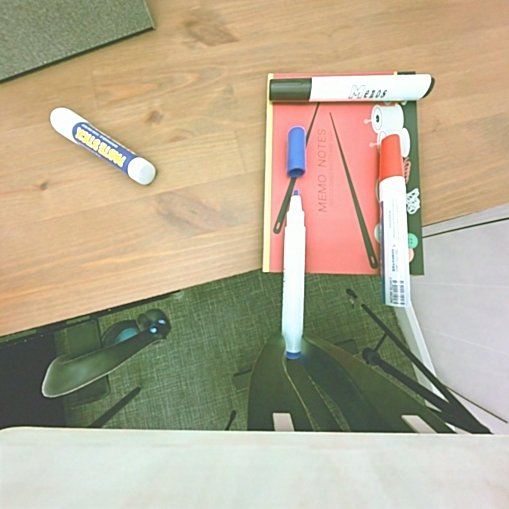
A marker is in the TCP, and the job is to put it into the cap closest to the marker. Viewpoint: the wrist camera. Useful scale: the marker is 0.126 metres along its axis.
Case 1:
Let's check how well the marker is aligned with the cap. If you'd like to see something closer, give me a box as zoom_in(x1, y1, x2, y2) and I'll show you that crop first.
zoom_in(250, 140, 350, 240)
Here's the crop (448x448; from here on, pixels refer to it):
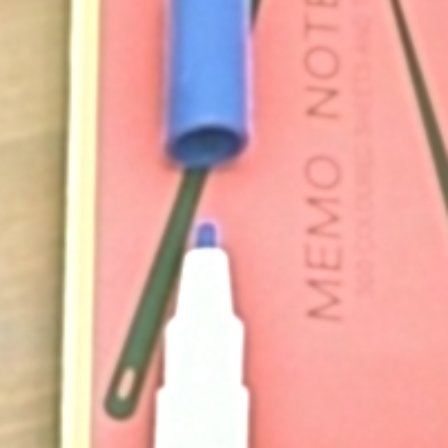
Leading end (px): (206, 222)
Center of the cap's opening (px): (206, 146)
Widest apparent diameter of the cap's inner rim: 71 px
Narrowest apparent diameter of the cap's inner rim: 38 px
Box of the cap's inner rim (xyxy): [171, 126, 242, 164]
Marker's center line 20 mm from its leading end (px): (203, 339)
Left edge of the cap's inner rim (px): (171, 149)
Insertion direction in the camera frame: [0.03, -0.99, 0.10]
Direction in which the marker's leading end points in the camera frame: [0.03, -1.00, 0.02]
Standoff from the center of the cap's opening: 15.7 mm
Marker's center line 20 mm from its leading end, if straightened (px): (205, 336)
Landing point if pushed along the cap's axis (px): (207, 136)
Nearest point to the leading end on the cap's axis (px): (205, 231)
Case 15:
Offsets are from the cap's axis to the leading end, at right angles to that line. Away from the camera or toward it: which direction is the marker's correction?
Away from the camera.
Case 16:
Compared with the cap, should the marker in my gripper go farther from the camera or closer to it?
It should go farther from the camera.
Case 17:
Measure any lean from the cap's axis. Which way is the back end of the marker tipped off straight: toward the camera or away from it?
The back end is tipped away from the camera.
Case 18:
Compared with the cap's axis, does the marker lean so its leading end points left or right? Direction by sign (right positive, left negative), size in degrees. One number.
+1
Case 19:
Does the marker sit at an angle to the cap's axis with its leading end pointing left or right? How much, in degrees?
1° right
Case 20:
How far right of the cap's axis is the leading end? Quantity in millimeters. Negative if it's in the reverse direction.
+0.1
